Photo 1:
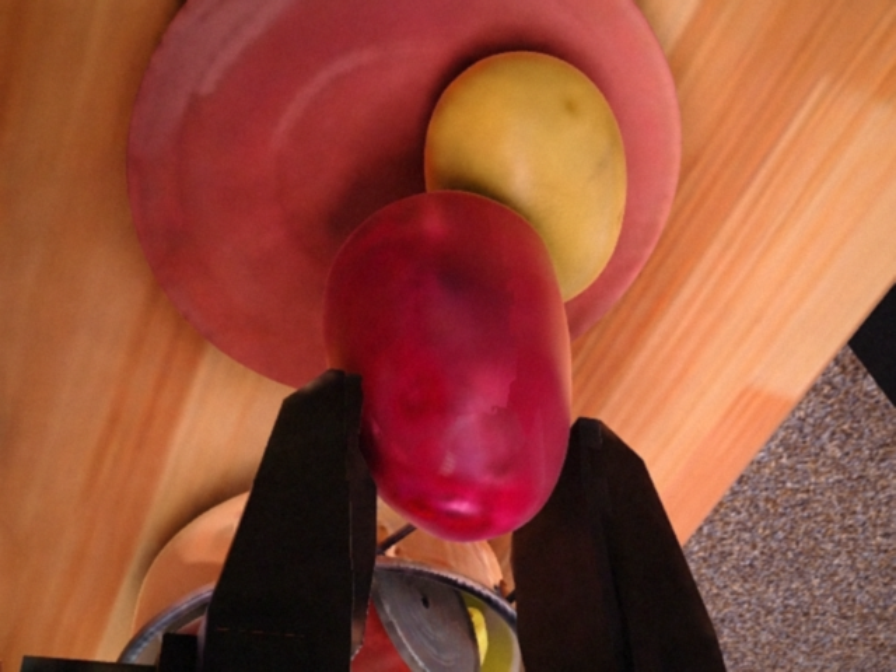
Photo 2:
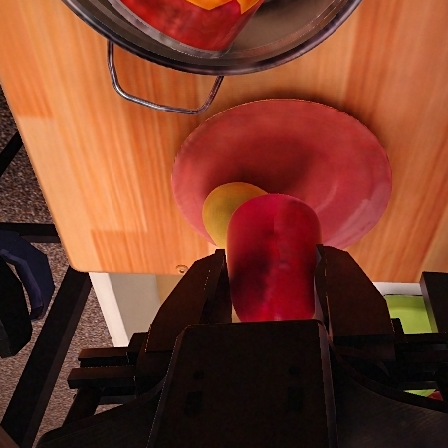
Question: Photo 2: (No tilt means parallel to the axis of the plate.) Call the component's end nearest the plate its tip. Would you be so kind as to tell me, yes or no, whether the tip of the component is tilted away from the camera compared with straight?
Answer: Yes

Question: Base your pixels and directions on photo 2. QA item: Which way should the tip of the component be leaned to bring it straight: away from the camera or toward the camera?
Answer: The tip should be leaned 1.6° toward the camera.

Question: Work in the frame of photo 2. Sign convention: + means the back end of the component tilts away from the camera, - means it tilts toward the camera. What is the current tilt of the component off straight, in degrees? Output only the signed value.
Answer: -1.6

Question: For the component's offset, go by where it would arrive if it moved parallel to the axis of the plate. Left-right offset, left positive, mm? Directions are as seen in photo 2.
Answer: 2.2 mm

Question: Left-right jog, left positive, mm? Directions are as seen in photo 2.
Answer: -2.2 mm

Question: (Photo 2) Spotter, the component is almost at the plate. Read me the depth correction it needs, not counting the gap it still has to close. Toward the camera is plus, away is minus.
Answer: -4.4 mm

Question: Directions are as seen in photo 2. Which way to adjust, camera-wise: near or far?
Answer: Far.
